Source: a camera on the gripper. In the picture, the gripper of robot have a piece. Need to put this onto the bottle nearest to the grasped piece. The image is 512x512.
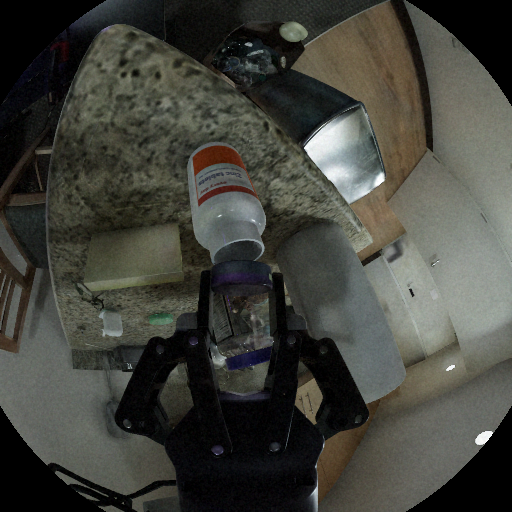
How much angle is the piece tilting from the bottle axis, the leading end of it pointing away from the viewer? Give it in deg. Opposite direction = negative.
-7

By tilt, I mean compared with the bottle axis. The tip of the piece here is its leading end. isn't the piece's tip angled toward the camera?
yes

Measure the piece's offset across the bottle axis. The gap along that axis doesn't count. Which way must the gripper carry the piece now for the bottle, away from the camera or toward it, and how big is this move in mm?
Toward the camera, 9.8 mm.

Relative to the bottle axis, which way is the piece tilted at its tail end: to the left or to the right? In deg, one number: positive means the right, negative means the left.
-14
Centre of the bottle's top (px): (238, 255)
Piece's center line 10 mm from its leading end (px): (241, 285)
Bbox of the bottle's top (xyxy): [211, 238, 264, 268]
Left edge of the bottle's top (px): (211, 262)
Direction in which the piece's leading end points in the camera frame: [-0.03, -0.93, 0.37]
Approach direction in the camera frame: [-0.28, -0.84, 0.47]
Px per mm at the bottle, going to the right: 1.6
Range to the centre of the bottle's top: 12.7 cm
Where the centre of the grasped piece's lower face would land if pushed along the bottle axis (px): (239, 262)
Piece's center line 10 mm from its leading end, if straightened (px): (245, 284)
